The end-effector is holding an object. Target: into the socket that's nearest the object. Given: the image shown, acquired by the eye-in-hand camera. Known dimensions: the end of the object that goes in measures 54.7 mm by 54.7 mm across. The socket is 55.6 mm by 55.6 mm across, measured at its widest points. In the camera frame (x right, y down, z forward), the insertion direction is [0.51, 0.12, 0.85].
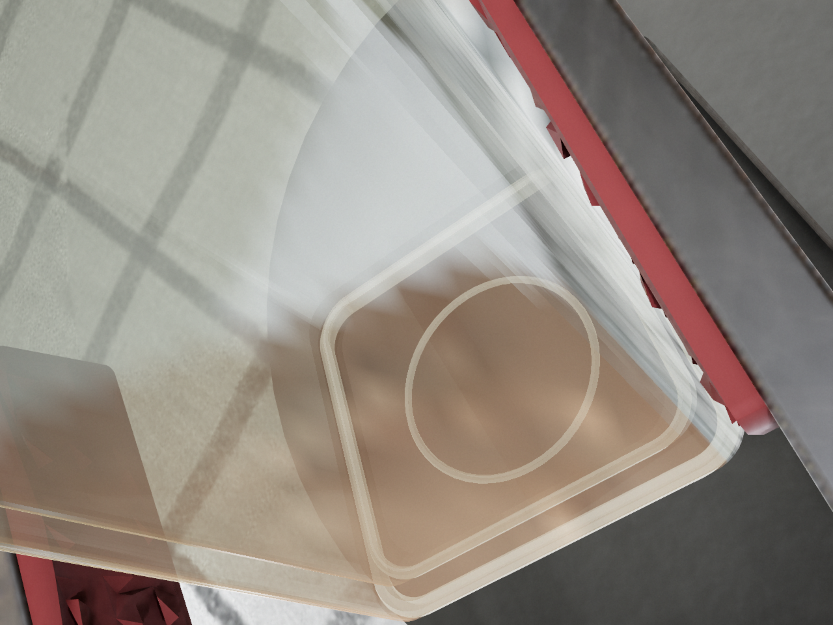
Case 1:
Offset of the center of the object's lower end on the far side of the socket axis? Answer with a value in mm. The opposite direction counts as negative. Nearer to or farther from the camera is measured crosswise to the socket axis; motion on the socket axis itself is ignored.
4.4
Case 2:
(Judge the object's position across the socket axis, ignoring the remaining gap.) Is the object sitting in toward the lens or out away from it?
out
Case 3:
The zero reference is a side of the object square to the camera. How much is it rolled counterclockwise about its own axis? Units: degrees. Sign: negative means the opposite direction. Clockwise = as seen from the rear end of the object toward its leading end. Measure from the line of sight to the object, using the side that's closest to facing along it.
-28
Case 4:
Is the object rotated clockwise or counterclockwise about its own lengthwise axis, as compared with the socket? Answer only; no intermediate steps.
Clockwise
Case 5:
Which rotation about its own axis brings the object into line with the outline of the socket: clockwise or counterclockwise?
Counterclockwise
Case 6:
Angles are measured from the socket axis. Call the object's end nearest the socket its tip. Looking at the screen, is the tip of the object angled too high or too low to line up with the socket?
Too low
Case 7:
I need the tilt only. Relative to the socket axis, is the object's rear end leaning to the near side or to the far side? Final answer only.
Far side
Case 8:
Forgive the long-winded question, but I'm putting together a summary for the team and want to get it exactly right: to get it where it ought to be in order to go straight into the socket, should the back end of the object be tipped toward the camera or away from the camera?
Toward
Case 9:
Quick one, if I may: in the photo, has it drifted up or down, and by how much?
Down, 18.4 mm
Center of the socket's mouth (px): (589, 271)
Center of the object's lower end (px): (497, 376)
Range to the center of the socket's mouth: 12.9 cm
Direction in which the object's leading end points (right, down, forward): [0.55, 0.40, 0.73]
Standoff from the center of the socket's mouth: 10.7 mm
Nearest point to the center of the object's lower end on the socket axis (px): (563, 258)
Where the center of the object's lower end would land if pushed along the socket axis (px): (527, 380)
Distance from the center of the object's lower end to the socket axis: 18.9 mm
